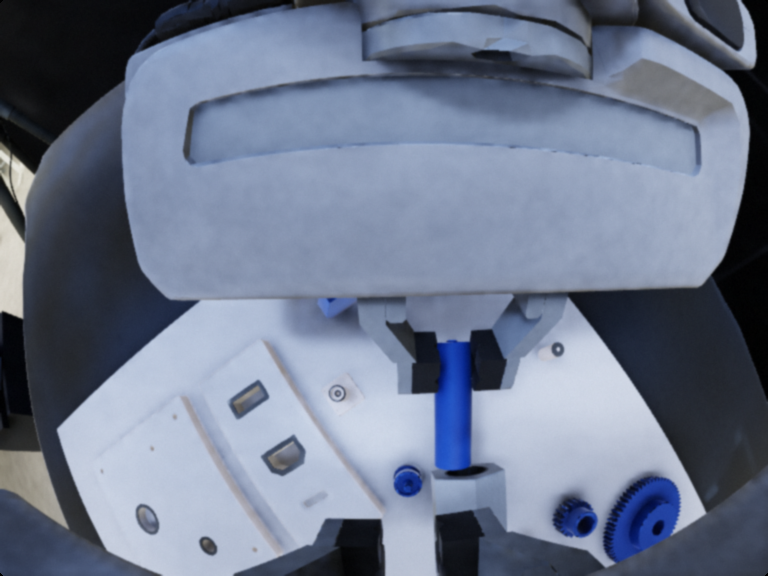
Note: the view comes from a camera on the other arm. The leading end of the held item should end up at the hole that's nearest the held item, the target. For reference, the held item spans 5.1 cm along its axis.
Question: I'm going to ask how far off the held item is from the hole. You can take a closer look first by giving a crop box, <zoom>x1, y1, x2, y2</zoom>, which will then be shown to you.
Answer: <zoom>360, 350, 540, 530</zoom>
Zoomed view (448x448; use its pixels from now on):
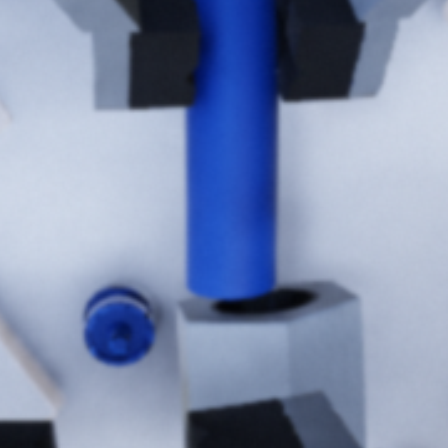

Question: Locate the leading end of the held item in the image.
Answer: [230, 286]

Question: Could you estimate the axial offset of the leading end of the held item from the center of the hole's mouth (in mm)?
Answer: 4 mm

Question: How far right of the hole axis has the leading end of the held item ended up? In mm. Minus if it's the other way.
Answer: -5

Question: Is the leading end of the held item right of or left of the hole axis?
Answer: Left

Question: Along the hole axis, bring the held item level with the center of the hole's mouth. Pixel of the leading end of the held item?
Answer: [232, 310]

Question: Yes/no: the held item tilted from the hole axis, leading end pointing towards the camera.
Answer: No

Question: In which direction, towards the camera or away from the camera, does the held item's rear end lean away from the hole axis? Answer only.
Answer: Towards

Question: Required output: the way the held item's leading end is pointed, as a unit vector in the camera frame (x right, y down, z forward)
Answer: [0.01, 0.98, -0.18]

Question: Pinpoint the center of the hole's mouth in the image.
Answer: [264, 301]

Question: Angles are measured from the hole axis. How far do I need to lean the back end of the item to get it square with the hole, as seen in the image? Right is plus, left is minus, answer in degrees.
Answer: -5°

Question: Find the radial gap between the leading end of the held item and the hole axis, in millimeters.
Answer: 7 mm
